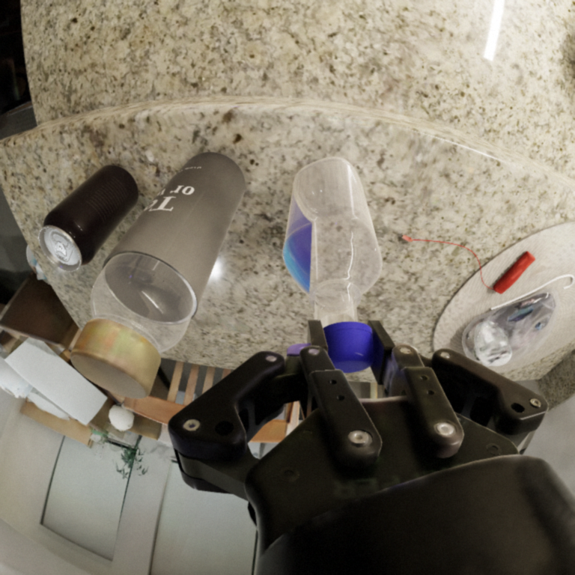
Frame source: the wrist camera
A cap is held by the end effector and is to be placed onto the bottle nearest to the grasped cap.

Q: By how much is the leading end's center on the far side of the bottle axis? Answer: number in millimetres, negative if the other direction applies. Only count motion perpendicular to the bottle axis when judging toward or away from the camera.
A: 0.0
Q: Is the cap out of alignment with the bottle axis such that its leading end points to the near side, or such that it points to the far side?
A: near side
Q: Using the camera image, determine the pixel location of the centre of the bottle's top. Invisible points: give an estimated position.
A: (336, 325)
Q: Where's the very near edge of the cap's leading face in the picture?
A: (345, 321)
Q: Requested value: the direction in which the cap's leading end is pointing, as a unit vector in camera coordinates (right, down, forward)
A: [0.03, -0.84, 0.54]
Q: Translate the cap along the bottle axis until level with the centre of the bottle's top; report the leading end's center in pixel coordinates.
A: (344, 325)
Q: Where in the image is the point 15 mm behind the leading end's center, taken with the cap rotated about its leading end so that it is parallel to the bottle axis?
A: (346, 356)
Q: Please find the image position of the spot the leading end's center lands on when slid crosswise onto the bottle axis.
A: (336, 333)
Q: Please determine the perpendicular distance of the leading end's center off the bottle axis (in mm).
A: 5.1 mm
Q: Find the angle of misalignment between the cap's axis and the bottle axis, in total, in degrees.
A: 12 deg
